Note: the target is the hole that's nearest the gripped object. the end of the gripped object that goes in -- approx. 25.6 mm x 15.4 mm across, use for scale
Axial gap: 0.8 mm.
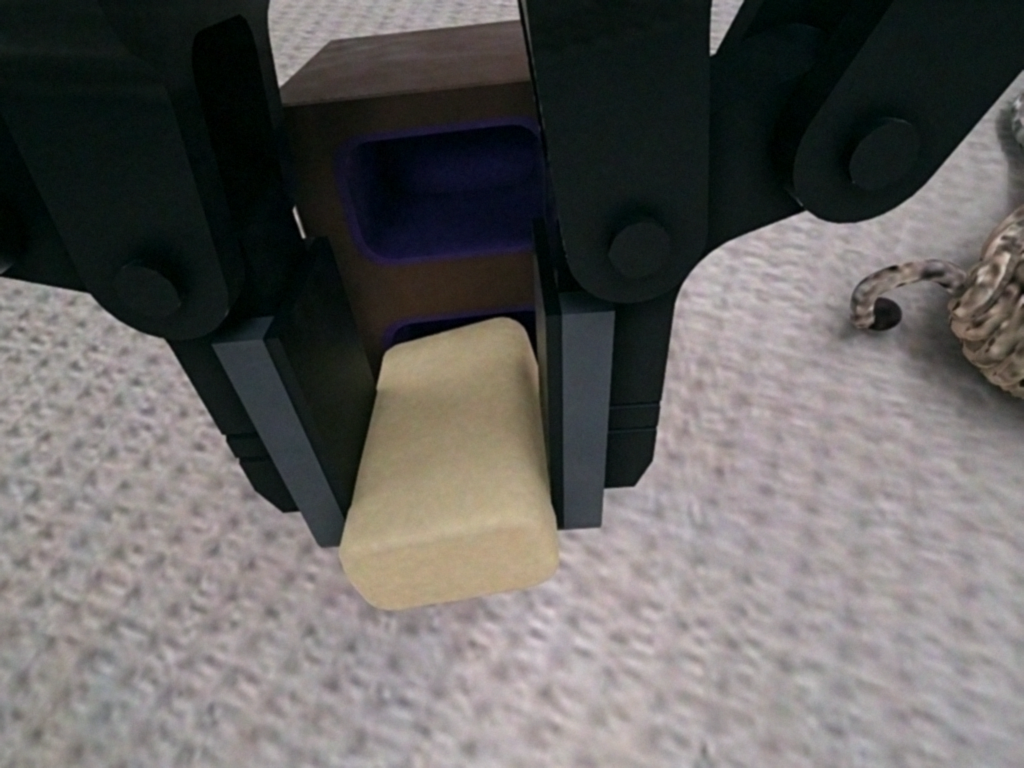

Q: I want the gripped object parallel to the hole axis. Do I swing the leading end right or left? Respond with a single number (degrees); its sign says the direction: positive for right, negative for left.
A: -1
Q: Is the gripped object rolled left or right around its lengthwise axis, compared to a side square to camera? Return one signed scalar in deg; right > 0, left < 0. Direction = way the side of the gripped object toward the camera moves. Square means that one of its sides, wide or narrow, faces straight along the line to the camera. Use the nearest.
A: -22
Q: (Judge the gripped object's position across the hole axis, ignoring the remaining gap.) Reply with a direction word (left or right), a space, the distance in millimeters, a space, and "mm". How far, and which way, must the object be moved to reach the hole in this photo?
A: right 2.4 mm
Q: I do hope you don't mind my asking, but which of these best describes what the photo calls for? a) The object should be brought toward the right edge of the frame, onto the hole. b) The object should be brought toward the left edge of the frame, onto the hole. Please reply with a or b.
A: a
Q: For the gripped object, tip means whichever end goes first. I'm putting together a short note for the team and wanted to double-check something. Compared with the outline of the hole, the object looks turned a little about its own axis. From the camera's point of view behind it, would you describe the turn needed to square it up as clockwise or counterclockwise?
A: Clockwise
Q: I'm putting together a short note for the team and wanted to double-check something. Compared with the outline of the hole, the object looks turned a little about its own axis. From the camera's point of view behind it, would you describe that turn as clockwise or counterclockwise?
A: Counterclockwise
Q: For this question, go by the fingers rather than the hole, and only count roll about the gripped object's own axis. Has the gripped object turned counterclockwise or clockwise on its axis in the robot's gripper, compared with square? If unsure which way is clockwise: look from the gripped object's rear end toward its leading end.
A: counterclockwise
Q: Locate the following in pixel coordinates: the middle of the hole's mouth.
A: (475, 358)
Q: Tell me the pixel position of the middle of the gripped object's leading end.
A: (461, 361)
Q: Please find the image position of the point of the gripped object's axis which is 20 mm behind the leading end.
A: (457, 442)
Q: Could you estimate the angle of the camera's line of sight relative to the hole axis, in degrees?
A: 37
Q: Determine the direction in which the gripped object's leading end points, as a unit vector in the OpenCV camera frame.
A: [-0.03, -0.63, 0.78]
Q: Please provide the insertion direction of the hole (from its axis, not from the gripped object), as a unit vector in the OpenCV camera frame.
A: [-0.06, -0.64, 0.77]
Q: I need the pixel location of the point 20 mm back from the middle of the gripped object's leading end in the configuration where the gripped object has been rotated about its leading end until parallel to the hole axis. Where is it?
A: (460, 443)
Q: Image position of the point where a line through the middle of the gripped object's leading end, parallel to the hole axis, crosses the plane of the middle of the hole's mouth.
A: (461, 358)
